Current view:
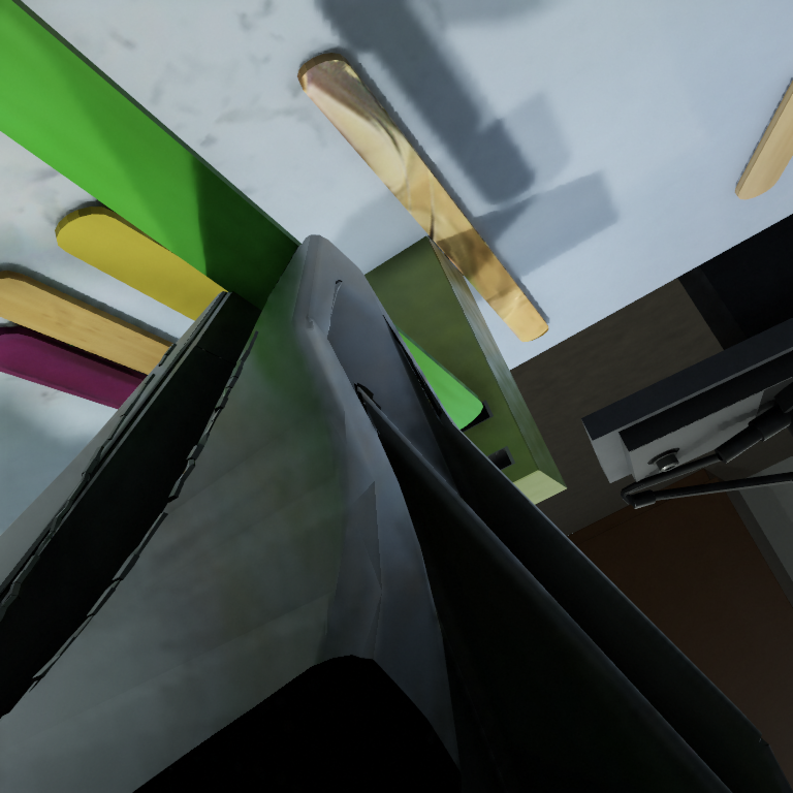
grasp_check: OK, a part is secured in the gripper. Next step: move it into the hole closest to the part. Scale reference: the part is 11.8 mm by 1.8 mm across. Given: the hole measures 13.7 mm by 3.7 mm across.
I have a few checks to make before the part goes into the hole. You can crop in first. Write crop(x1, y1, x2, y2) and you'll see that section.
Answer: crop(400, 340, 540, 480)
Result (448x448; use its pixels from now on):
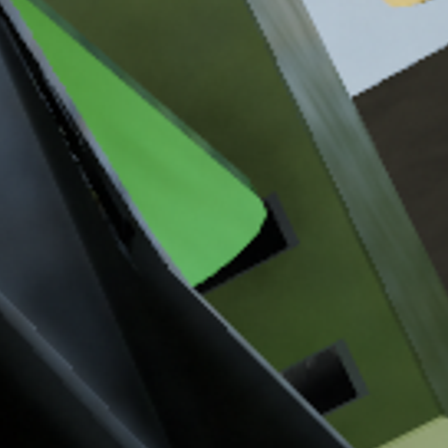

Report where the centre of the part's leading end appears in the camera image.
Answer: (204, 264)

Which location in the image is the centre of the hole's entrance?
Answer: (187, 271)

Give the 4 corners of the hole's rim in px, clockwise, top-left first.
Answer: (90, 295), (266, 199), (288, 246), (110, 343)

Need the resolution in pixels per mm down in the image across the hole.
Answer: 14.7

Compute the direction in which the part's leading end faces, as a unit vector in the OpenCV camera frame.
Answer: [0.44, 0.32, 0.84]

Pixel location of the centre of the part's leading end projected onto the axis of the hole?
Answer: (163, 256)

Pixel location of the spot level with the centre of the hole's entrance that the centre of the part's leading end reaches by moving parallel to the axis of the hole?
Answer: (228, 280)

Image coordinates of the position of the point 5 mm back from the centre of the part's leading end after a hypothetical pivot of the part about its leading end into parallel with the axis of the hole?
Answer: (176, 246)

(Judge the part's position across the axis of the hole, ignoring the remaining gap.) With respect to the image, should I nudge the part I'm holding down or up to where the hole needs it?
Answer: up

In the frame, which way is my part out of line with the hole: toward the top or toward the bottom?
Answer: bottom

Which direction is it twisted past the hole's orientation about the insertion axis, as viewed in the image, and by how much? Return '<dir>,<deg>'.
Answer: counterclockwise,7

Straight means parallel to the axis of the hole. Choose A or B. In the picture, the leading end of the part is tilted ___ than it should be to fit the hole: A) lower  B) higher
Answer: A

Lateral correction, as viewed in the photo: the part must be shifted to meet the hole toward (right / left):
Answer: Left

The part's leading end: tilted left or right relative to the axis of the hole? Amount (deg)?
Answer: right, 1°
